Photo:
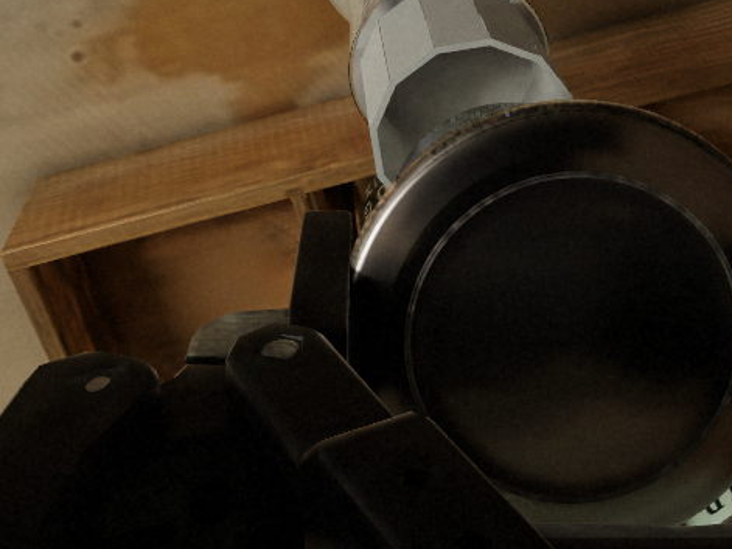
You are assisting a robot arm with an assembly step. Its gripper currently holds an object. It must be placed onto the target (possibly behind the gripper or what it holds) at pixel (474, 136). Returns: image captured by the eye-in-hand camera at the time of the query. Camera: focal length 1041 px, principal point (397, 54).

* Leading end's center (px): (508, 222)
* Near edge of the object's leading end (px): (466, 109)
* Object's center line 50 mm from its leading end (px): (558, 310)
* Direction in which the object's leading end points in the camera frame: [-0.04, -0.10, 0.99]
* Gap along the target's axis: 11 mm
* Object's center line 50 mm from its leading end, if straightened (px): (569, 395)
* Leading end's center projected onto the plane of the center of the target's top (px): (498, 195)

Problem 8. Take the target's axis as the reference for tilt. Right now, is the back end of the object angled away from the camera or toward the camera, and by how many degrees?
Toward the camera, 16.0 degrees

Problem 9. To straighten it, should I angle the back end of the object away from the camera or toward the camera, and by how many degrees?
Away from the camera, 16.0 degrees

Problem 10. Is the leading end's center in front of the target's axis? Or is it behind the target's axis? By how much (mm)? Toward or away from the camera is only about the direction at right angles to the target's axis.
Behind, 15 mm

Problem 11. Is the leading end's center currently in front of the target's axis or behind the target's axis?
Behind
